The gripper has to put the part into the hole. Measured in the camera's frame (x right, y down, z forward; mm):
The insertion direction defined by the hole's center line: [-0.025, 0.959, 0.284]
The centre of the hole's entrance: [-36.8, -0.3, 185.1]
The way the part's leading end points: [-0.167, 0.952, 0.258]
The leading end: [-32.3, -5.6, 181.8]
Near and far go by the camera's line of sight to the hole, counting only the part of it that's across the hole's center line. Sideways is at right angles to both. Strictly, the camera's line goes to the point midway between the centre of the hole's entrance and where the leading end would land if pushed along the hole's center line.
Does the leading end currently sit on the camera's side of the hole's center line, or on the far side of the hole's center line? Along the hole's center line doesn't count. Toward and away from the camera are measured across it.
camera's side
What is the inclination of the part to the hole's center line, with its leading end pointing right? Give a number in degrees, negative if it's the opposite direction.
-8
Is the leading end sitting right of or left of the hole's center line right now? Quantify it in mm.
4.0 mm right
